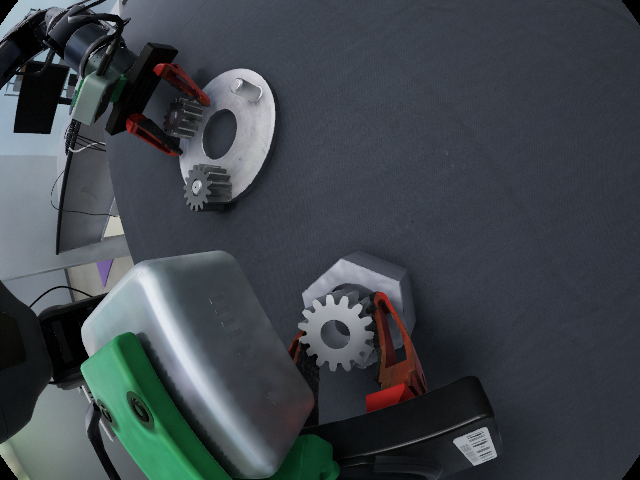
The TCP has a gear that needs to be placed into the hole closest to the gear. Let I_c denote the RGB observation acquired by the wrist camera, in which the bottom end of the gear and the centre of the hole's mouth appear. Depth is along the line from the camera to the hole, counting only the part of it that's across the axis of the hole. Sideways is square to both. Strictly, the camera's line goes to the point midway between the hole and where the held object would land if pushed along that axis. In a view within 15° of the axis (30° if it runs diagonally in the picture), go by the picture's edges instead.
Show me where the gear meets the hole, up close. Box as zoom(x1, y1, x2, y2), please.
zoom(280, 250, 420, 390)
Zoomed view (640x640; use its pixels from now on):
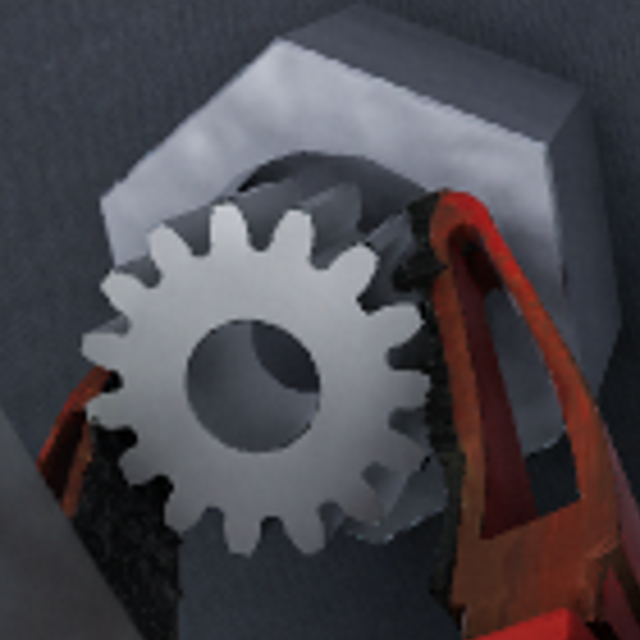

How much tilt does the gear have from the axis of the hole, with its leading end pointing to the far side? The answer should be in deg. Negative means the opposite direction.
+11.7

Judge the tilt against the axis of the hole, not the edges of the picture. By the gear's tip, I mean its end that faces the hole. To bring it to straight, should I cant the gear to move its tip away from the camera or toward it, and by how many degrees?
Tip toward the camera, 11.7°

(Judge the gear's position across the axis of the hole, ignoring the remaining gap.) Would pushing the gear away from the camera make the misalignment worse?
Yes

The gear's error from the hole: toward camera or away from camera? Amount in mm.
Away from camera, 2.6 mm.

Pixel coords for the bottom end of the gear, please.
(308, 336)

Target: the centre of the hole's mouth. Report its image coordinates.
(330, 310)

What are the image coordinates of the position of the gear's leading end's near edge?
(418, 221)

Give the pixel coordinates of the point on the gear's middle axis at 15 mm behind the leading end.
(277, 364)

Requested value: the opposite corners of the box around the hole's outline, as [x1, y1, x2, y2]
[183, 153, 492, 454]

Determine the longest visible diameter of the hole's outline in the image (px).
324 px

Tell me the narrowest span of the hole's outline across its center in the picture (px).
284 px

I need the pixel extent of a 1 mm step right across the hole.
7.4

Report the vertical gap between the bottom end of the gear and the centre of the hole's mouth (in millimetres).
4.5 mm

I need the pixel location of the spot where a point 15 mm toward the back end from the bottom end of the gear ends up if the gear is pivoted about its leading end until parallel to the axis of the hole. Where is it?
(263, 382)

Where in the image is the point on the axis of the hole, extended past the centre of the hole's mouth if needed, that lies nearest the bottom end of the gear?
(318, 323)

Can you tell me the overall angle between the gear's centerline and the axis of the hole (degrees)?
11.8 deg
